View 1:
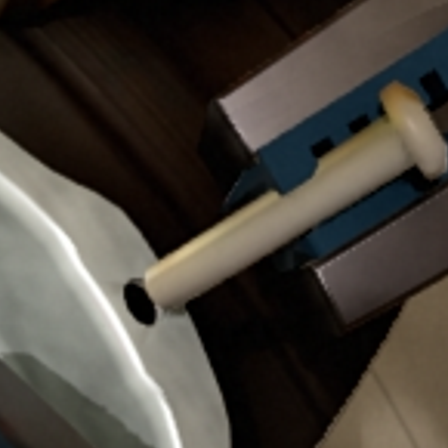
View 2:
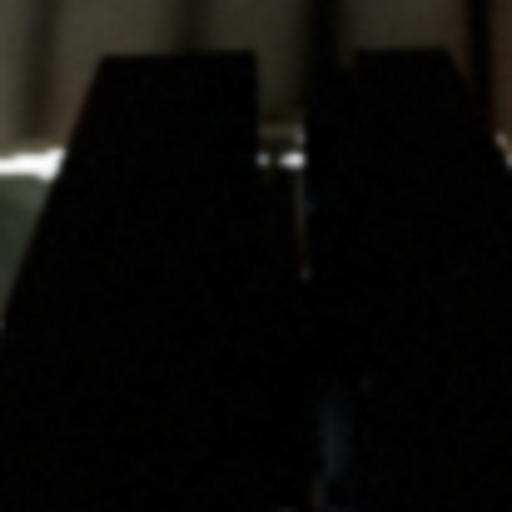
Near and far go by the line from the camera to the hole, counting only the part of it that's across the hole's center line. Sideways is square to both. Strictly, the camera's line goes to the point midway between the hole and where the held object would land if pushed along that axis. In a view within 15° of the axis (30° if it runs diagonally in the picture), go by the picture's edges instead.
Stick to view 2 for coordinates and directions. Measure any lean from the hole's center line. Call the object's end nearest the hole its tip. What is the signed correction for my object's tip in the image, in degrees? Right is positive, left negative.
3°

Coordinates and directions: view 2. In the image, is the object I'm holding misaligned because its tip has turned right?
No

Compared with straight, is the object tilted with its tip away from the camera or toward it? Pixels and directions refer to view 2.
It's tilted with its tip away from the camera.

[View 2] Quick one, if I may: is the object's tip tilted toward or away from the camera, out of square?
Away

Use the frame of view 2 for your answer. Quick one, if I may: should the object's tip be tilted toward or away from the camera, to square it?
Toward
